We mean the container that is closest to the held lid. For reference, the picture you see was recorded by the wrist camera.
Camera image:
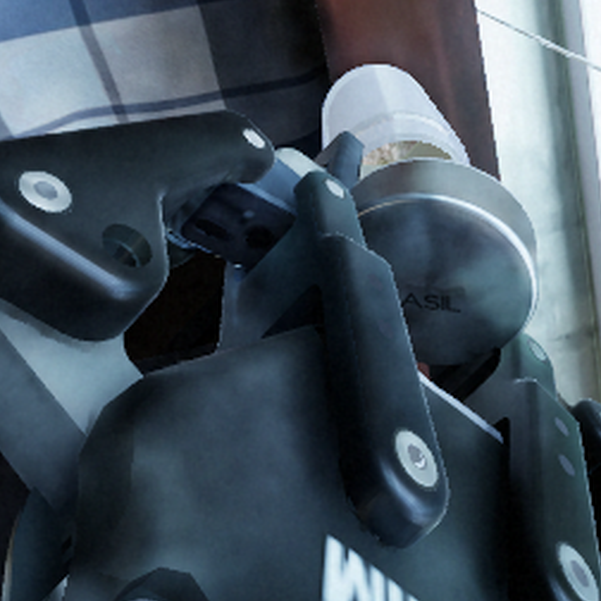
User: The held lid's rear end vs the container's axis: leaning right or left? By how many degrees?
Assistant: 19° left

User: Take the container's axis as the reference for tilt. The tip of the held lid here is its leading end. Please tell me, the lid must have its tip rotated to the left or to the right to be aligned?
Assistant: To the left.

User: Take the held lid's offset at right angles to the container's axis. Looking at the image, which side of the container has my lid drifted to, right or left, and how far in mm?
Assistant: Right, 3.1 mm

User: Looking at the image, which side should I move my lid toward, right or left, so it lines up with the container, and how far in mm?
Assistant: Left, 3.1 mm

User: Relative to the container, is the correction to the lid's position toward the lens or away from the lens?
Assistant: Away from the lens

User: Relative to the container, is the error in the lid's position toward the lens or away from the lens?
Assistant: Toward the lens

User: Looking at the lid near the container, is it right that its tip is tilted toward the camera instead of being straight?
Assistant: Yes

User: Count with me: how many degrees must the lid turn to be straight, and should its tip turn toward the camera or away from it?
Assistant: 8 degrees, away from the camera.

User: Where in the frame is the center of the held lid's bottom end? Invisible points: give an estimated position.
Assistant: (433, 242)

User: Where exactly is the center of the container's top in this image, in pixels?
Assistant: (405, 201)

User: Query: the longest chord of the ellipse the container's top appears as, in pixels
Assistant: 143

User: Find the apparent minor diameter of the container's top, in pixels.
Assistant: 131

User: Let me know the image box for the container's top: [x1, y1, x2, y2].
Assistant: [335, 133, 473, 266]

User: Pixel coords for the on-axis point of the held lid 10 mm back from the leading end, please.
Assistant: (428, 275)

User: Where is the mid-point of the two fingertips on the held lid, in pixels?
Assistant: (393, 212)

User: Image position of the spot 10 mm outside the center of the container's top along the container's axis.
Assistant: (410, 217)

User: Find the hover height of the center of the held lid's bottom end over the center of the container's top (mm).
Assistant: 31.9

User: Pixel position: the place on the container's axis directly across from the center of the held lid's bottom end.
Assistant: (425, 260)

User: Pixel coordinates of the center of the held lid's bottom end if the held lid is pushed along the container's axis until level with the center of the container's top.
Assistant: (412, 186)

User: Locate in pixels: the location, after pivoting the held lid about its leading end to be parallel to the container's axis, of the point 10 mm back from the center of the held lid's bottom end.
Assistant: (442, 265)
